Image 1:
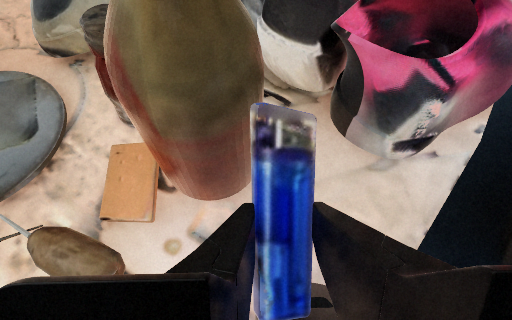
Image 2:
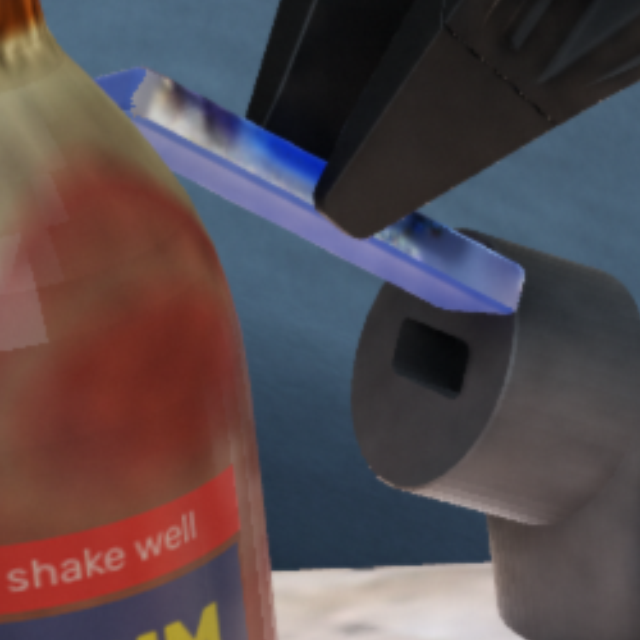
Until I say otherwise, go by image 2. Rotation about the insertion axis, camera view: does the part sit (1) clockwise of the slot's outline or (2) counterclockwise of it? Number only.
2

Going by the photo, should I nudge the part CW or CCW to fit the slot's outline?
Nudge it 11.1° CW.

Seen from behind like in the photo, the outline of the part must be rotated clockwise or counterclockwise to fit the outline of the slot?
clockwise

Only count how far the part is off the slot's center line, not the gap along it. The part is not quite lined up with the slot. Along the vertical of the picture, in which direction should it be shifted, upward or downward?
Downward

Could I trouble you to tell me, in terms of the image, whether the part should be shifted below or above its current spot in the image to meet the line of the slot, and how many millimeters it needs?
Below, 13.4 mm

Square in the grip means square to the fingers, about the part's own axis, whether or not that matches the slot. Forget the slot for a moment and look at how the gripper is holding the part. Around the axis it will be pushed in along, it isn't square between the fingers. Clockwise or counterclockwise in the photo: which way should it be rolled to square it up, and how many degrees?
clockwise, 10.8 degrees

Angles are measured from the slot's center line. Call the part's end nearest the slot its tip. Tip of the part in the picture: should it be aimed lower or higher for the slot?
higher

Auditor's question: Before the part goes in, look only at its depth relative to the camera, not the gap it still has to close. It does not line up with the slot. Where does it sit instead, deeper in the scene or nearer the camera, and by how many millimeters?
Nearer the camera, 13.2 mm
